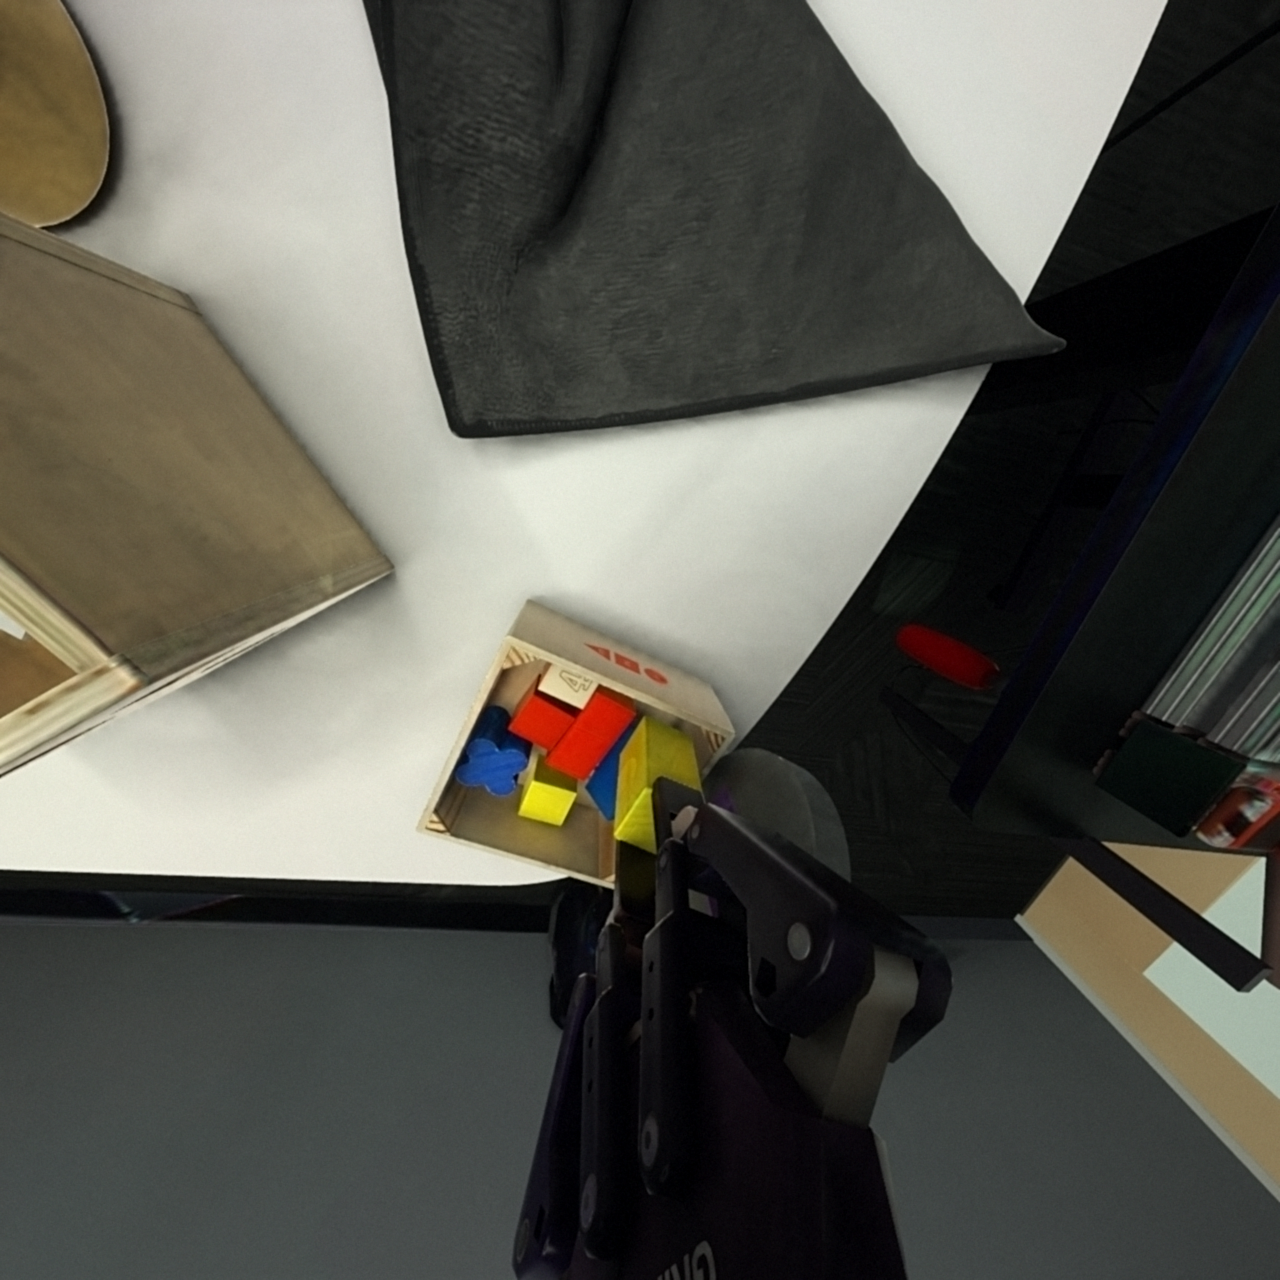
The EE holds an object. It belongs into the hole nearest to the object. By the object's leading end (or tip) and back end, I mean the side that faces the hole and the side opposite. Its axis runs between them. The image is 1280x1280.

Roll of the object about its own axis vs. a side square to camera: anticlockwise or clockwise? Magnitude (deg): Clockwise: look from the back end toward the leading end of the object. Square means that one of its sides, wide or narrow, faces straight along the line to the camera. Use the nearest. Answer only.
34° clockwise
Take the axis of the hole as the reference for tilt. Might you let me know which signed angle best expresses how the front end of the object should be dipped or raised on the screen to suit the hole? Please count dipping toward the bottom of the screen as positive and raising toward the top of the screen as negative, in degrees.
-2°
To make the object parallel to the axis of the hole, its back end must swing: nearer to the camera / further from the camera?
Nearer
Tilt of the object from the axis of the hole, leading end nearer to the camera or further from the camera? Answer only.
Nearer
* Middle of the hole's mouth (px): [722, 858]
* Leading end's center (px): [683, 792]
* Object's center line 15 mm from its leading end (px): [656, 780]
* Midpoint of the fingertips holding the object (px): [659, 815]
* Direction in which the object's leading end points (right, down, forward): [0.88, 0.45, 0.16]
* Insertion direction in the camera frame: [0.85, 0.45, 0.27]
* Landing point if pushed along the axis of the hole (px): [736, 815]
